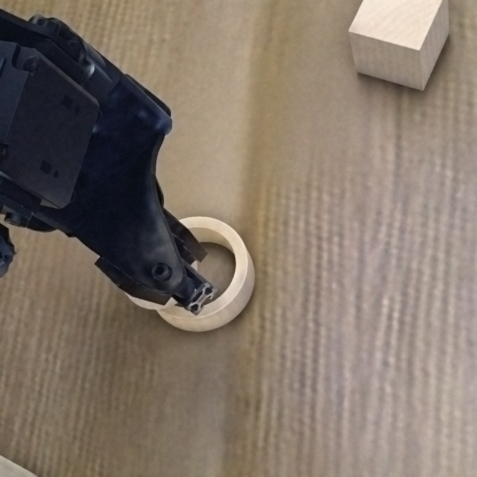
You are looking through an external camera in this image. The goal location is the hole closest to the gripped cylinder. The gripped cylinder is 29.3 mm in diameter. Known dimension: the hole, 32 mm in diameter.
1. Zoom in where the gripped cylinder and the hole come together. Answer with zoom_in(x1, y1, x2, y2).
zoom_in(0, 140, 270, 410)
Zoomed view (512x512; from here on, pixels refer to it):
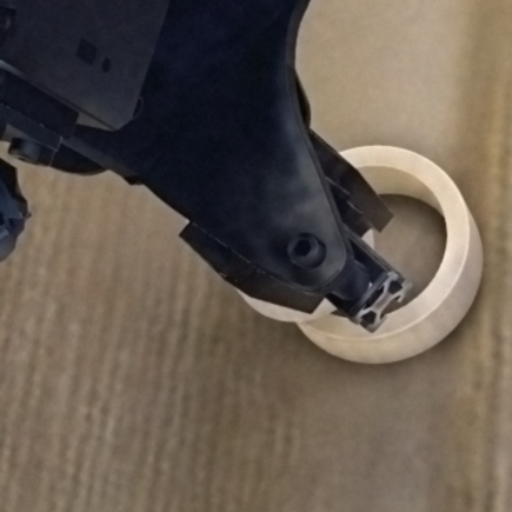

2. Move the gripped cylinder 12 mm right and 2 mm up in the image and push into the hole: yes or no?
Yes. It's already straight, so go ahead.

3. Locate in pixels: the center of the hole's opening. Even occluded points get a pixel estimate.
(365,240)

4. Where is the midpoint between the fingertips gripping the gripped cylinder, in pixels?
(287,195)

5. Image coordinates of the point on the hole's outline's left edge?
(285,246)

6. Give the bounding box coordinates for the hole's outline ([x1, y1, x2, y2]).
[286, 164, 447, 318]

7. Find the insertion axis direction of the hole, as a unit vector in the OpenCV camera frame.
[0.20, 0.40, 0.90]

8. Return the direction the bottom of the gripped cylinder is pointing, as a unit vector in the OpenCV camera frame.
[0.21, 0.42, 0.88]

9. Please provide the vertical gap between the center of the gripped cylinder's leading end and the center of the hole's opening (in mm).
1 mm

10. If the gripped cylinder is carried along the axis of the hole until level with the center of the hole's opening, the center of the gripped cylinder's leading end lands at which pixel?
(304,255)

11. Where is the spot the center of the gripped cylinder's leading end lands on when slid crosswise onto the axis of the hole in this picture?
(364,237)
